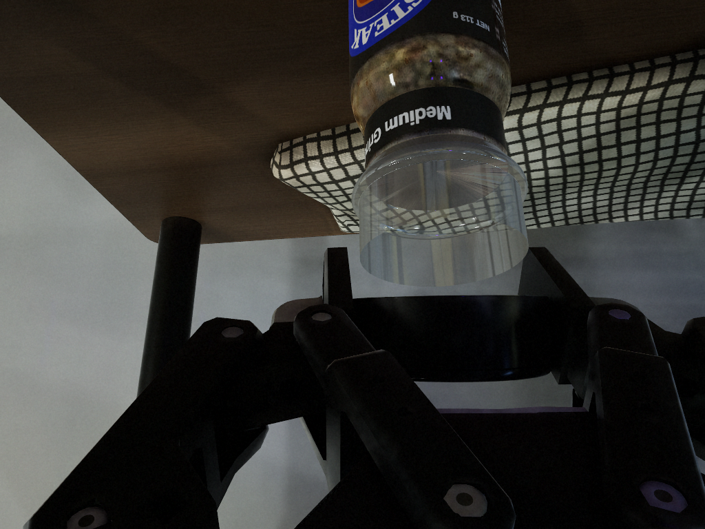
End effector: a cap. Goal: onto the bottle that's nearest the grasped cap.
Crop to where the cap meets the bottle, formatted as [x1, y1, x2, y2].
[275, 70, 705, 500]
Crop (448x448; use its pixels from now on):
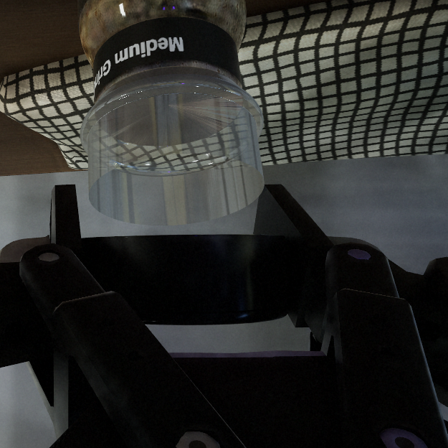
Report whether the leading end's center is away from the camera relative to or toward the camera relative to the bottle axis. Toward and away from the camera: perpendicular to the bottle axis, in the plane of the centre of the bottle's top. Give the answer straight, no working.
toward
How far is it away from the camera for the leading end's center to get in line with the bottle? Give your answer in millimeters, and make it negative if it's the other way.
+6.8
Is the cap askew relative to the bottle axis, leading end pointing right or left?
right
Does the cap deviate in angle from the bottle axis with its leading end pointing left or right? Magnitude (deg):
right, 3°
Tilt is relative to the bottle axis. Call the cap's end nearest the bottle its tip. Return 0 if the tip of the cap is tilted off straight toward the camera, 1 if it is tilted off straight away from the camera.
0
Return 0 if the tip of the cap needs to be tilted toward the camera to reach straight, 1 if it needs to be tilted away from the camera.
1
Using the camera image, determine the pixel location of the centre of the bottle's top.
(170, 139)
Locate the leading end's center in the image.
(177, 237)
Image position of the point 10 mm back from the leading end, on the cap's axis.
(178, 277)
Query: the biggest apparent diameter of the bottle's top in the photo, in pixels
185 px
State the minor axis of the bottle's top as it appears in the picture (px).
89 px
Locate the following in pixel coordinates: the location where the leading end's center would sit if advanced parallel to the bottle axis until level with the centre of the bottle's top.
(169, 127)
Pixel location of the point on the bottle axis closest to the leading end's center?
(179, 246)
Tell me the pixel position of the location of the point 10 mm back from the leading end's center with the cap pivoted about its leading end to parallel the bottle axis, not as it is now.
(180, 275)
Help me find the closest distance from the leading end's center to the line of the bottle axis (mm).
6.8 mm
